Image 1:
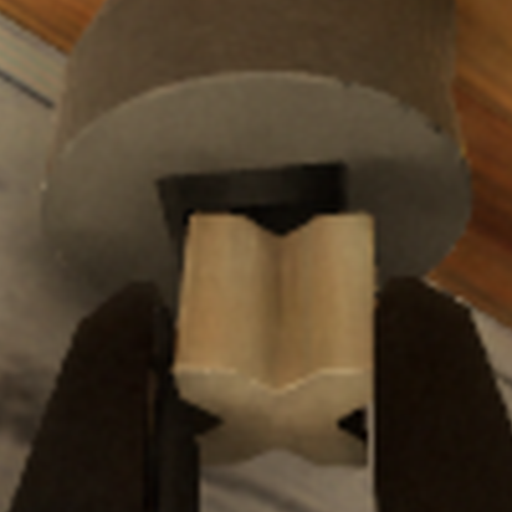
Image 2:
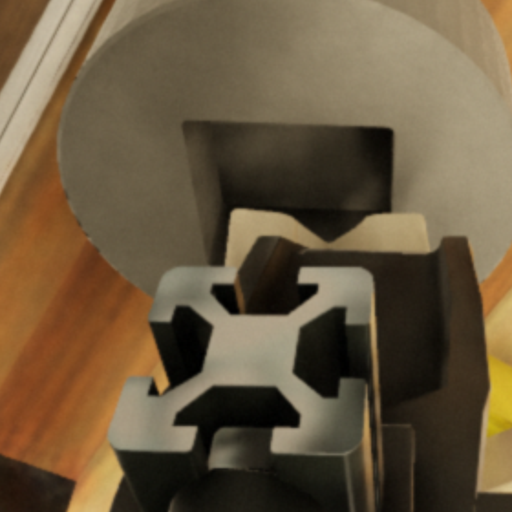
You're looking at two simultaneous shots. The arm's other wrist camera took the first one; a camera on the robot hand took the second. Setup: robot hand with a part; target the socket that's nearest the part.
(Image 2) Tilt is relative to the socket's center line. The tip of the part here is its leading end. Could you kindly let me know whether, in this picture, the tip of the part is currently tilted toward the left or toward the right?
The tip is tilted toward the left.

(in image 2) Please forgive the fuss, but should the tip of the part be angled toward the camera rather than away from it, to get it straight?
Yes

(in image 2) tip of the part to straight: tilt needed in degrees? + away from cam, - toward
-4°

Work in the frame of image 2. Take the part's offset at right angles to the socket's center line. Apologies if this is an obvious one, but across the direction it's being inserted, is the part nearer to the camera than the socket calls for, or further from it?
further

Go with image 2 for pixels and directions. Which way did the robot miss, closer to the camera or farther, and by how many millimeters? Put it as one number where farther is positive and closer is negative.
+2.6 mm

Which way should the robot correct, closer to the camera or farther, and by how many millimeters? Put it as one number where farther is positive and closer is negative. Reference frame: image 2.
-2.6 mm

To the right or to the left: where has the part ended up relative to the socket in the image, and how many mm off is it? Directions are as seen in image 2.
To the right, 5.7 mm

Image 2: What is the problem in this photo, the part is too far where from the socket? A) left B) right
B

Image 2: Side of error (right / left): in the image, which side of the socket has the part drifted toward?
Right

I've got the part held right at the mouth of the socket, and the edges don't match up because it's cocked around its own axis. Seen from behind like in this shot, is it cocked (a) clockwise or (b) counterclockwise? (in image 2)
a

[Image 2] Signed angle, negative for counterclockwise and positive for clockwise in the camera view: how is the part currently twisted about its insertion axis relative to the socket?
3°
